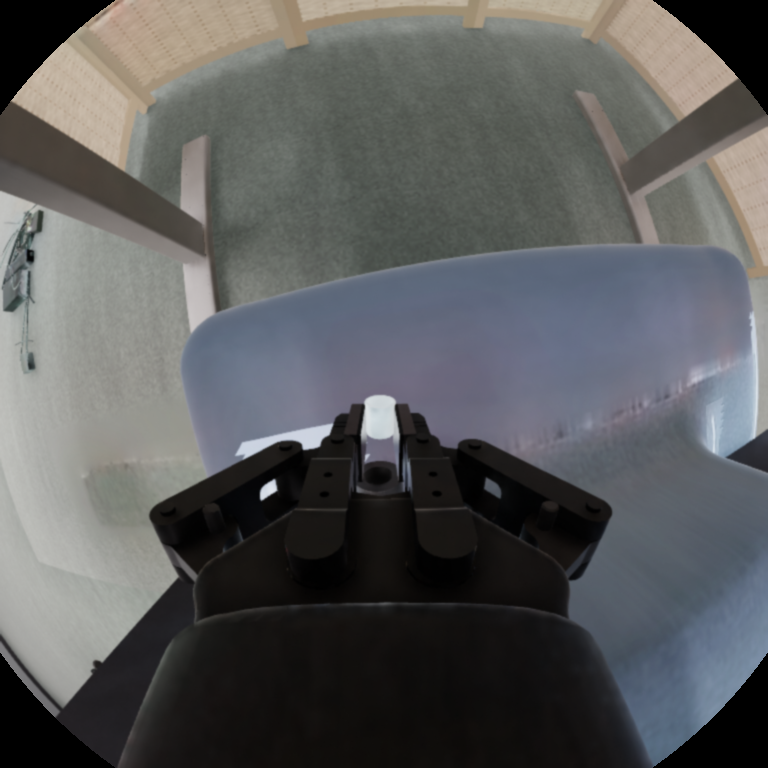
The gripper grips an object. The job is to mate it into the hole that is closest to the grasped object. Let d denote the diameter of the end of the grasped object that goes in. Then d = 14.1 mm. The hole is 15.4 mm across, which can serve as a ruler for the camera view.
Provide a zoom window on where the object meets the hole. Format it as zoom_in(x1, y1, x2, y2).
zoom_in(340, 370, 460, 490)
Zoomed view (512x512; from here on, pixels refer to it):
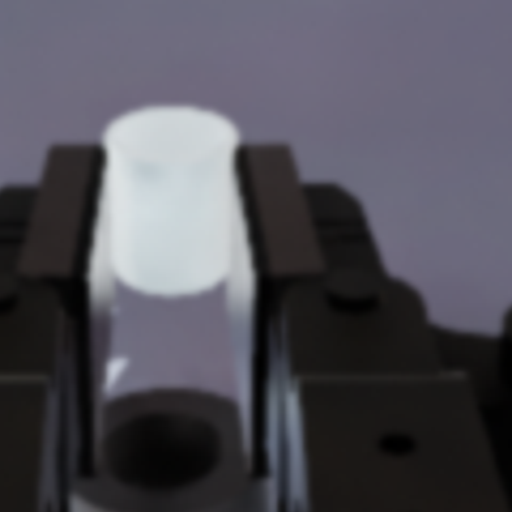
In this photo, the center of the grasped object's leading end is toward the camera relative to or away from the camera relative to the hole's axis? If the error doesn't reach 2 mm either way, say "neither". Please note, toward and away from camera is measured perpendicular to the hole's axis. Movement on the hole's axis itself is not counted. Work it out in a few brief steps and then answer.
Leading end at [172, 268], hole at [162, 449]
Gap along the axis ≈ 24.2 mm
Pushed straight in, it lands at [185, 431]
Its miss has a component of 16.6 px away from the camera
Scale that way ≈ 4.93 px/mm
Offset = 16.6 / 4.93 = 3.4 mm
So: away
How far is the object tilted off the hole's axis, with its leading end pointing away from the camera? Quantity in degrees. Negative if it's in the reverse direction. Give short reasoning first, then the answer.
Leading end at [172, 268]
10 mm back along its center line: [171, 192]
If it were straight, that would be at [166, 193]
The difference has a component of 0.5 px away from the camera
At about 4.16 px/mm, that's 0.5 / 4.16 = 0.1 mm
Its back end leans asin(0.1 / 10) = 1° that way, so its leading end points toward the camera
So: -1
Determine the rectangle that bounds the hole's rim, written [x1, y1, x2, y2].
[100, 412, 224, 489]
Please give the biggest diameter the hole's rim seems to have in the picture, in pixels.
124 px
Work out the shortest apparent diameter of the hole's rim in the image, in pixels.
77 px
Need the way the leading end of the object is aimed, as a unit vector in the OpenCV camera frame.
[0.00, 0.93, 0.37]
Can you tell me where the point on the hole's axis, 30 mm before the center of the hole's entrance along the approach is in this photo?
[142, 242]
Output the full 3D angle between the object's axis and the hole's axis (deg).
4°
